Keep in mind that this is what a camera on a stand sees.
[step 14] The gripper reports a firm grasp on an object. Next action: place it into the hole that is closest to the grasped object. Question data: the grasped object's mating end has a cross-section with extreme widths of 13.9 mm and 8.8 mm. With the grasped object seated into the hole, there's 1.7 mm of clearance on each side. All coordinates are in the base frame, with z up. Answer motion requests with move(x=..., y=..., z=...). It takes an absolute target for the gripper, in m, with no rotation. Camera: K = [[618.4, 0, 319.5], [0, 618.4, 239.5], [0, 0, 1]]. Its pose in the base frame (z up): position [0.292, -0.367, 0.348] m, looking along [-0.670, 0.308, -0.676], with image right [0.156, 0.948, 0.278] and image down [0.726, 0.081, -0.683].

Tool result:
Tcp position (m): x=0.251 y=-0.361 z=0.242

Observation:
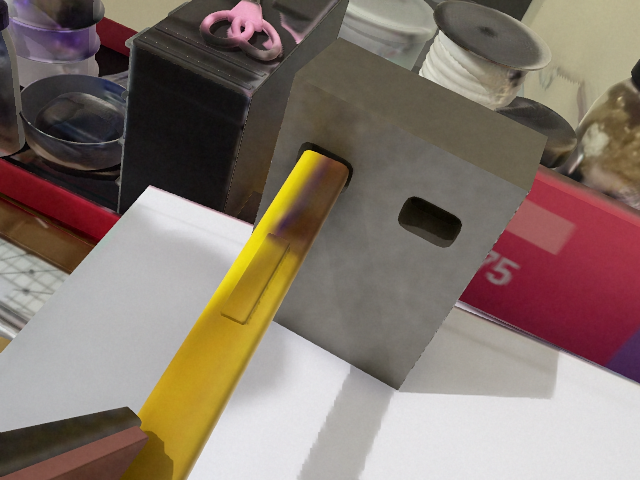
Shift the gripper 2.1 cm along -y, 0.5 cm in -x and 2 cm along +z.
move(x=0.246, y=-0.382, z=0.262)
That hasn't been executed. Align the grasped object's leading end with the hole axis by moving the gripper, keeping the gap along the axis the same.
move(x=0.250, y=-0.362, z=0.238)
